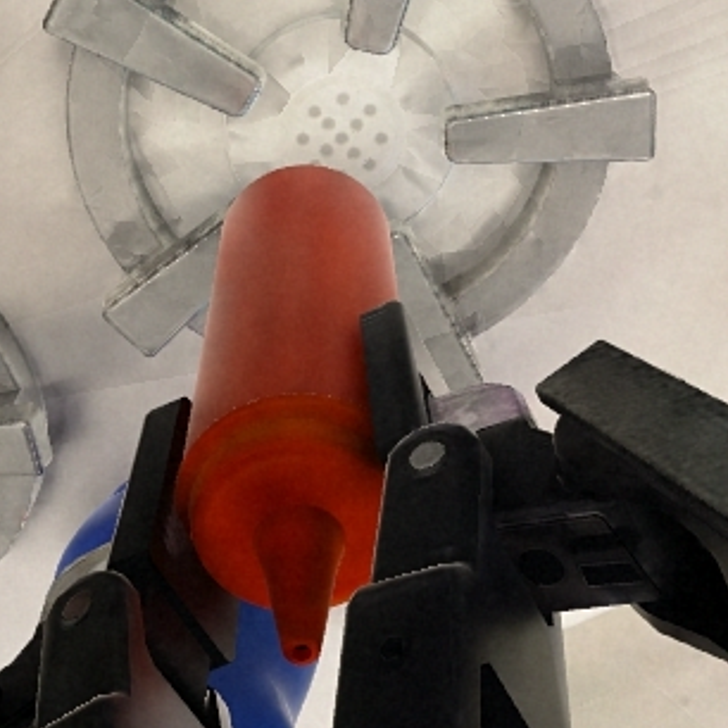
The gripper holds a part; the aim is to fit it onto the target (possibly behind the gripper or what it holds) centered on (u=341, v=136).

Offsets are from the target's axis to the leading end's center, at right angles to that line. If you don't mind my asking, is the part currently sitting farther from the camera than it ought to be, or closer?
farther
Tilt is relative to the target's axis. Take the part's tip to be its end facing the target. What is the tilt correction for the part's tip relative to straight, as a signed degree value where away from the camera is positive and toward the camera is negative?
+2°
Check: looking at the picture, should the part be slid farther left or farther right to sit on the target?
Farther right
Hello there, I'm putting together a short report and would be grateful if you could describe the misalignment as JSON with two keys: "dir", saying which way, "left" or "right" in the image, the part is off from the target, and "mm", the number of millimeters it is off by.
{"dir": "left", "mm": 8.3}
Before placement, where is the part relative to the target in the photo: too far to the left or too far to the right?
It's too far to the left.
